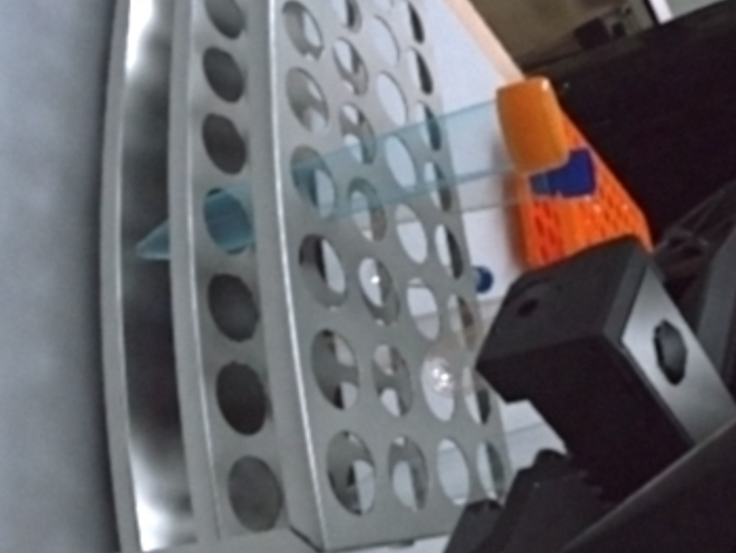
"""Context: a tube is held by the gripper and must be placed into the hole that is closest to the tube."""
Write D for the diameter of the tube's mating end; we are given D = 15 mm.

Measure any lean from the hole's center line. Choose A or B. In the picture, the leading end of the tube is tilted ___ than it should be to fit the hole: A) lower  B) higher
A

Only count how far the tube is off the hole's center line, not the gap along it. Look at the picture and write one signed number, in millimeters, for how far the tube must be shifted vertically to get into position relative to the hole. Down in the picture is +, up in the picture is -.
-1.5 mm

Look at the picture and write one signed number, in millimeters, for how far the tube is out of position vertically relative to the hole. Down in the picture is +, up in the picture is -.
+1.5 mm

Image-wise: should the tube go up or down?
Up

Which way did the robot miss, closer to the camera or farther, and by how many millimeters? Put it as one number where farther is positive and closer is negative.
+2.8 mm

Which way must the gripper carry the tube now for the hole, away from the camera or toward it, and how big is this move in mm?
Toward the camera, 2.8 mm.

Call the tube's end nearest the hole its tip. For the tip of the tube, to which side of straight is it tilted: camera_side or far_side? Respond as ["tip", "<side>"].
["tip", "far_side"]
